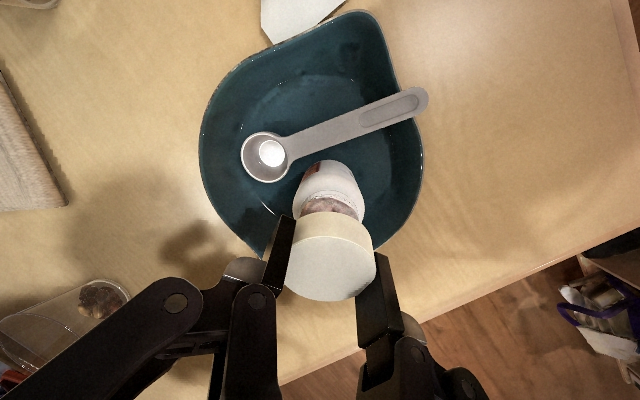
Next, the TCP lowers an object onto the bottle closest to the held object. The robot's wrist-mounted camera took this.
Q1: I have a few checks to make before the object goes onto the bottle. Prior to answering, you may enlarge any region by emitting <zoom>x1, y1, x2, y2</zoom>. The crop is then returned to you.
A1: <zoom>260, 160, 400, 300</zoom>
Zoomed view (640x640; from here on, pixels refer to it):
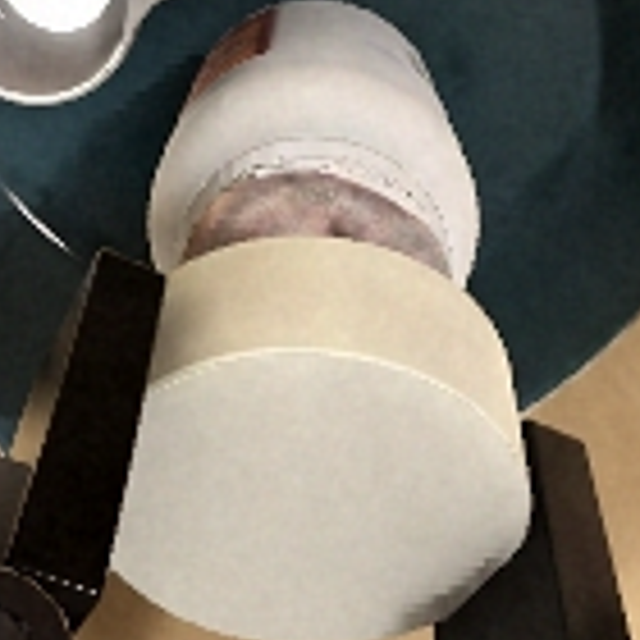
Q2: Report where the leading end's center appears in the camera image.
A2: (307, 393)
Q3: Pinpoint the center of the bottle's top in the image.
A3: (308, 308)
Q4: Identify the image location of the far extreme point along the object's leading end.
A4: (306, 523)
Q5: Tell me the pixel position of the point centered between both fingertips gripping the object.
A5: (311, 394)
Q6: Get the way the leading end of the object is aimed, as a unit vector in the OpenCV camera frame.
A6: [0.05, -0.56, 0.83]
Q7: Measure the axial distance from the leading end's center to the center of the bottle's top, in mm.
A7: 22 mm
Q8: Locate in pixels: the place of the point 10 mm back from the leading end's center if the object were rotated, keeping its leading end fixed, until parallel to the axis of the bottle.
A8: (306, 446)
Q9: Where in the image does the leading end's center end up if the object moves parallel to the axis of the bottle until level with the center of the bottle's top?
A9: (308, 305)
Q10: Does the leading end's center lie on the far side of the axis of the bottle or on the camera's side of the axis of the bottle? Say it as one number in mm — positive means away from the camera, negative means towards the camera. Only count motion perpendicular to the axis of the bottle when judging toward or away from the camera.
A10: 0
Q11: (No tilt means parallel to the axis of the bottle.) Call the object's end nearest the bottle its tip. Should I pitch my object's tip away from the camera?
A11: Yes.
